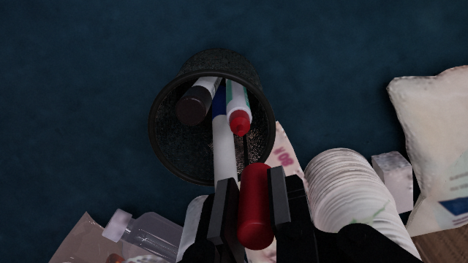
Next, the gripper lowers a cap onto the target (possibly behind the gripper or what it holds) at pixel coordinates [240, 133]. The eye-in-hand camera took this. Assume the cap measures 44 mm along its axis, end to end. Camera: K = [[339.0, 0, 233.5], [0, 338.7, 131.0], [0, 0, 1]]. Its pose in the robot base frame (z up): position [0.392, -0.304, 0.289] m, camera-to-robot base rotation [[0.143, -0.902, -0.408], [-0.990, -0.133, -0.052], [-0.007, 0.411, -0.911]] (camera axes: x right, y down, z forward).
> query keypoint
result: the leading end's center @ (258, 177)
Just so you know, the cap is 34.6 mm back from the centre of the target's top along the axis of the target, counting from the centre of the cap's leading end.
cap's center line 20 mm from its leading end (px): (257, 201)
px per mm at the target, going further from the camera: 1.6
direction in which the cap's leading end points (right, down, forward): [0.09, -0.39, 0.92]
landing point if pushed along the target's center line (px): (255, 146)
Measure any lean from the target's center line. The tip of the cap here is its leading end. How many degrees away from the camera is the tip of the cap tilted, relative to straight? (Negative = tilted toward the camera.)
1.9°
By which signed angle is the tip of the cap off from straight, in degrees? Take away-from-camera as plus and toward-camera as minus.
+1.9°
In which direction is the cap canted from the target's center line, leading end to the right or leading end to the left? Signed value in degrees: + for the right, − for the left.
4.9
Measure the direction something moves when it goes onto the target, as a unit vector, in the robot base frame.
[0.00, 0.00, -1.00]
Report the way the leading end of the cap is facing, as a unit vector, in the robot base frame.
[-0.01, -0.09, -1.00]
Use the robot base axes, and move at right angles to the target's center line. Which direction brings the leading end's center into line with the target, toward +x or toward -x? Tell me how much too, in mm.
7 mm +x
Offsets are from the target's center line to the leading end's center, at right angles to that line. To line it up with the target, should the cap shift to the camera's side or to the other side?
the camera's side
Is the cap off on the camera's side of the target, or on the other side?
the other side
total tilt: 5.2 deg
